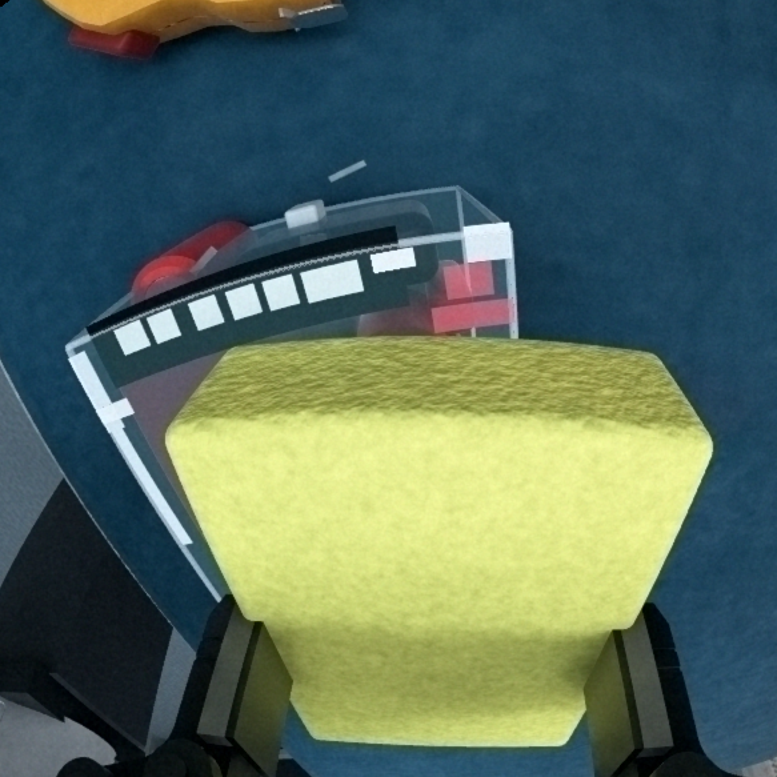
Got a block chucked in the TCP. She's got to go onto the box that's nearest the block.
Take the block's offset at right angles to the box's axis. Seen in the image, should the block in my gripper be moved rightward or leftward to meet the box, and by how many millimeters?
Leftward, 23.1 mm
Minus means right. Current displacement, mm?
-23.1 mm
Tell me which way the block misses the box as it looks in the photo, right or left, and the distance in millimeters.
Right, 23.1 millimeters
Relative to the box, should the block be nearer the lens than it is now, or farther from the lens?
Nearer
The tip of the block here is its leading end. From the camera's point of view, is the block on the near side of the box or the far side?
The far side.
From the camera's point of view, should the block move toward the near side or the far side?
Toward the near side.
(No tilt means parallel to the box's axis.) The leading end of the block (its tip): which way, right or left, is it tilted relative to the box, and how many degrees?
Right, 6°
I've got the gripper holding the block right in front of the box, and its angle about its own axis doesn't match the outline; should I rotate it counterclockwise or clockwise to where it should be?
Rotate it 7° counterclockwise.
